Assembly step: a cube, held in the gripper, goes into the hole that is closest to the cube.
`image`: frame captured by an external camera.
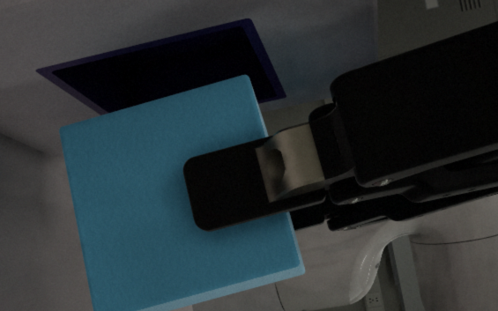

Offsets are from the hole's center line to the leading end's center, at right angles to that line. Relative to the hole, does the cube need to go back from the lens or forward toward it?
Forward toward the lens, 3.7 mm.

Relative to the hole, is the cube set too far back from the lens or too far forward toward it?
Too far back from the lens, 3.7 mm.

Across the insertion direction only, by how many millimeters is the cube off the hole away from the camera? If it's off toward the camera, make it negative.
+3.7 mm

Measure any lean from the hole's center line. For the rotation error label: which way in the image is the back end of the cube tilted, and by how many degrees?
Right, 6°

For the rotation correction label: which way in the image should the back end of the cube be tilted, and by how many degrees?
Left, 6°

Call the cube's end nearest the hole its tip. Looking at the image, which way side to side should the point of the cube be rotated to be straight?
Right

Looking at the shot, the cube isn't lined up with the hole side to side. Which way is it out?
Left

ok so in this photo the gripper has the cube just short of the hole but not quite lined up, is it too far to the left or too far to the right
too far to the left

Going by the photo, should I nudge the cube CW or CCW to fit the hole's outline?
Nudge it 5° CCW.

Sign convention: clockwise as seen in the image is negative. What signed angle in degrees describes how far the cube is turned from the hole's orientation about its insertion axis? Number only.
-5

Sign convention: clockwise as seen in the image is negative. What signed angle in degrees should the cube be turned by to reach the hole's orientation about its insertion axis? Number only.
5
